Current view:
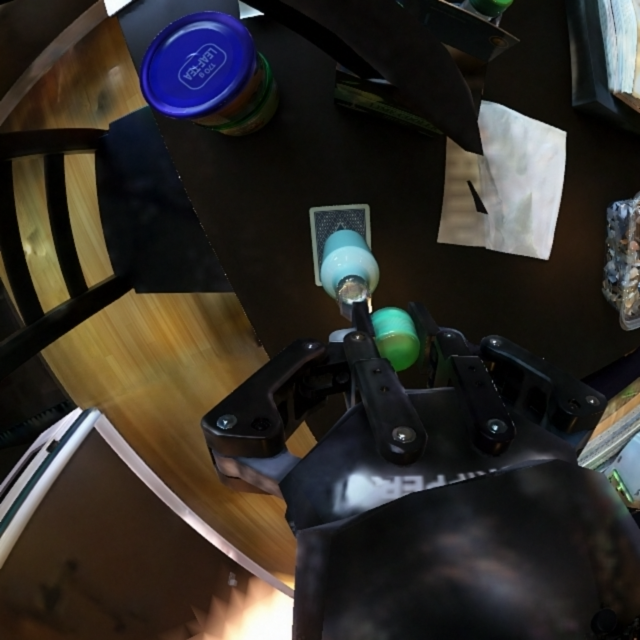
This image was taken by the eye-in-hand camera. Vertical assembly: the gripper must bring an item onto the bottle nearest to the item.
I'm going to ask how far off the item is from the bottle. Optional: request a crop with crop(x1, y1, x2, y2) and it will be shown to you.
crop(310, 250, 440, 380)
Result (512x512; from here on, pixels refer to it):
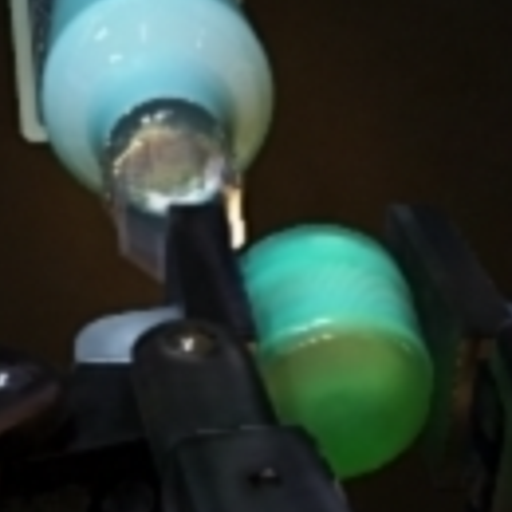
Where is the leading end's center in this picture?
[310, 309]
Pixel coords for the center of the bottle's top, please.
[179, 223]
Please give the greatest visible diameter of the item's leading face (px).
197 px
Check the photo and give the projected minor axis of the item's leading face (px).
162 px
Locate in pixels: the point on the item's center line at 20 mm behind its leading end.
[336, 404]
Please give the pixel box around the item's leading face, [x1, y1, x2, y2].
[212, 223, 406, 388]
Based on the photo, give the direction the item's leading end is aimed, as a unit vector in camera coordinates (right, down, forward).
[0.02, -0.53, 0.85]
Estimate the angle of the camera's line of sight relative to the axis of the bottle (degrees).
22.5 deg
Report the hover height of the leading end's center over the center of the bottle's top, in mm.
37.7 mm
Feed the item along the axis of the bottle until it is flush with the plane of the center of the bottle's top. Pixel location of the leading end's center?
[272, 203]
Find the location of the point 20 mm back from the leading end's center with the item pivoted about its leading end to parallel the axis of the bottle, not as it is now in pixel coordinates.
[336, 385]
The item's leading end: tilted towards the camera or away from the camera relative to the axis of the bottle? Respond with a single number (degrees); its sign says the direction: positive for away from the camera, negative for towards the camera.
-7.6
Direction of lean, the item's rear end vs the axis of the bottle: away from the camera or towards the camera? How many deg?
Away, 7.6 deg
